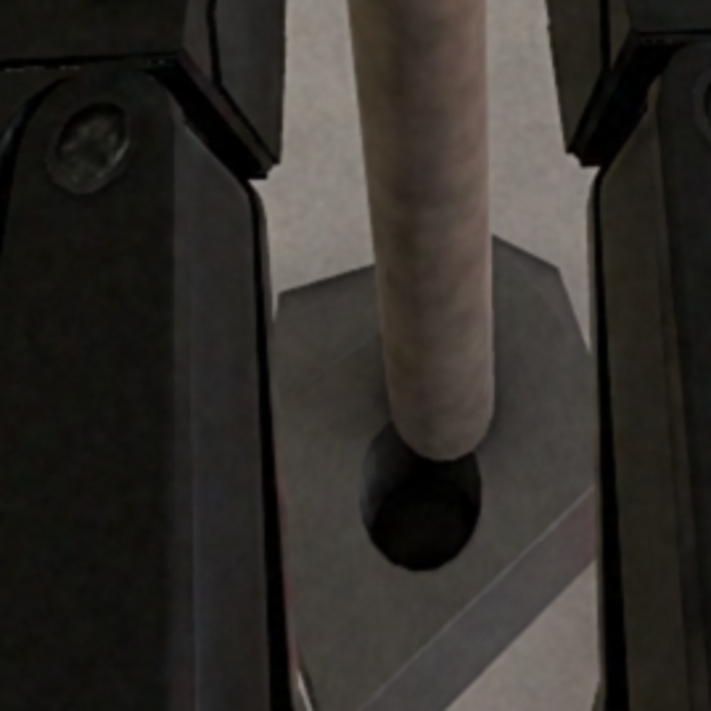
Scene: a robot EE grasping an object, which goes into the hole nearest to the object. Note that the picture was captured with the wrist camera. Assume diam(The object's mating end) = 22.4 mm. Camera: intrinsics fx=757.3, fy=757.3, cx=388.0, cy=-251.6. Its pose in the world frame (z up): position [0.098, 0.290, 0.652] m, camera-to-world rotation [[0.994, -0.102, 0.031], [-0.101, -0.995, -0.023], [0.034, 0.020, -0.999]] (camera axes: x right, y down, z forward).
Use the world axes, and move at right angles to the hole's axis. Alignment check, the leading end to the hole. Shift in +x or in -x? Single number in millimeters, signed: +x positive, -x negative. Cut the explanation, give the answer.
-6.1

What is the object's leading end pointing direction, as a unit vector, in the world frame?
[-0.02, -0.93, -0.37]

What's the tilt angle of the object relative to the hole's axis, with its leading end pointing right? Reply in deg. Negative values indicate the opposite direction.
-1

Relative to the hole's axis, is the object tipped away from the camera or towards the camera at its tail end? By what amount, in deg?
1° towards

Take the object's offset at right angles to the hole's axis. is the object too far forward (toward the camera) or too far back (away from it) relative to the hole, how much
too far back, 14.3 mm

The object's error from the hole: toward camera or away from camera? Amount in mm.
Away from camera, 14.3 mm.
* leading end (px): (440, 395)
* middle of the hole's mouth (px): (419, 485)
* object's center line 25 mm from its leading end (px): (436, 322)
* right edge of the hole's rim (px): (481, 476)
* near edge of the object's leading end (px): (448, 460)
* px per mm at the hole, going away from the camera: 6.5
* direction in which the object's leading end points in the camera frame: [0.06, 0.92, 0.39]

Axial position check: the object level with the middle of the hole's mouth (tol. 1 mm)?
yes
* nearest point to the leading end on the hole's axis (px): (419, 484)
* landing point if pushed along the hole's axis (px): (441, 397)
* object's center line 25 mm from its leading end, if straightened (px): (433, 320)
